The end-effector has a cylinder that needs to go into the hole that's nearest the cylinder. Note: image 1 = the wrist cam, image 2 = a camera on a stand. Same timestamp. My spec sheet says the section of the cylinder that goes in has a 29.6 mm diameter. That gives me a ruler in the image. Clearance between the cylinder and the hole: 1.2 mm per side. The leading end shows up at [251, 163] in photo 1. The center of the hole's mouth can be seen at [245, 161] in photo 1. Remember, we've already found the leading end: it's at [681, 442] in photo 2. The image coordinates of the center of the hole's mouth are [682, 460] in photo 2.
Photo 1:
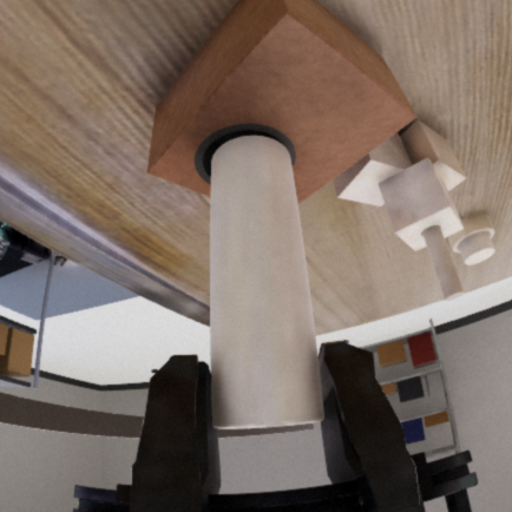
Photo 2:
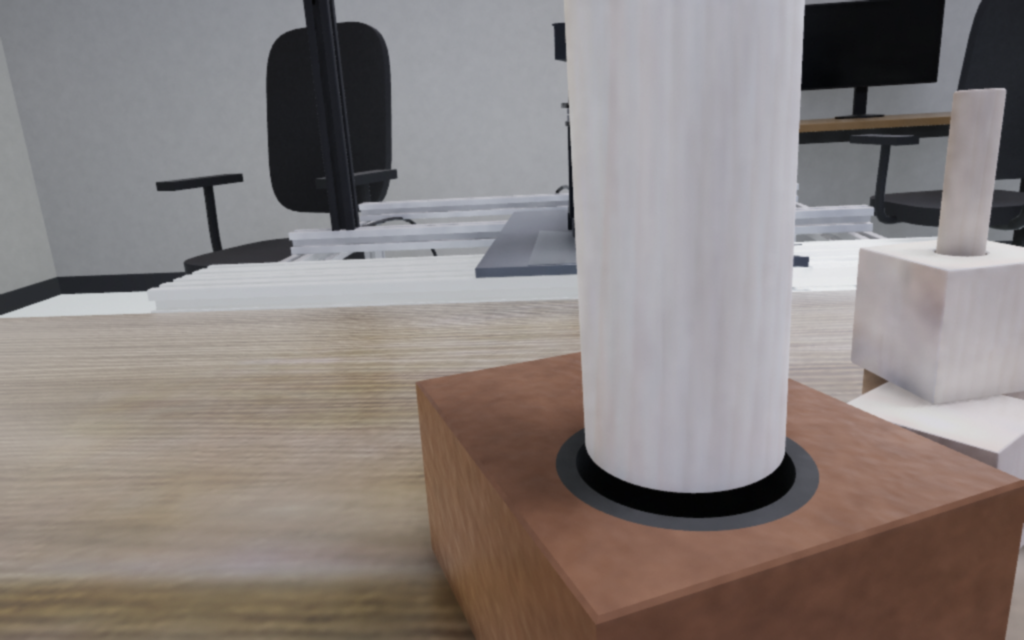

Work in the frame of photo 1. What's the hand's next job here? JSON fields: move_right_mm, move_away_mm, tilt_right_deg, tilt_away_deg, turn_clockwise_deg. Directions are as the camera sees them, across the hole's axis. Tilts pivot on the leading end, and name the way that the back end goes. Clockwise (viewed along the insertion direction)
{"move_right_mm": -2.1, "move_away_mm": 0.6, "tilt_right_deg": 2, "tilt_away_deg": 0, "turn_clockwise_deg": 0}
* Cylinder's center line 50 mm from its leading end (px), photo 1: [260, 289]
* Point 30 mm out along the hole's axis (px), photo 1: [252, 229]
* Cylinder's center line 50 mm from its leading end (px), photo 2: [681, 103]
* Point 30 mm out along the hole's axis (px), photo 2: [684, 266]
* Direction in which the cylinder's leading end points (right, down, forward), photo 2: [0.07, 0.95, 0.30]
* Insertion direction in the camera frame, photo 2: [0.06, 0.96, 0.27]
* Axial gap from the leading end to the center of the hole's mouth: 1.9 mm
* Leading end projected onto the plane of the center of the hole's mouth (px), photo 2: [681, 454]
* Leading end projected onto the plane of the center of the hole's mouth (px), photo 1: [250, 159]

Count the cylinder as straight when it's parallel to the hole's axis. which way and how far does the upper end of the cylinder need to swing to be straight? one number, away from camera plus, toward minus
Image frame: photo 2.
+2°

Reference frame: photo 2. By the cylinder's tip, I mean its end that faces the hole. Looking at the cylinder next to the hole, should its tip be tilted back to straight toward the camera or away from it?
Its tip should be tilted back toward the camera.

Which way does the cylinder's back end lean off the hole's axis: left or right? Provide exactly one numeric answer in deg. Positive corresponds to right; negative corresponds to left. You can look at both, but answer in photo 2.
0

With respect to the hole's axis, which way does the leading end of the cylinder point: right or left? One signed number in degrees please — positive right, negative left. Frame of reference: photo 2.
0
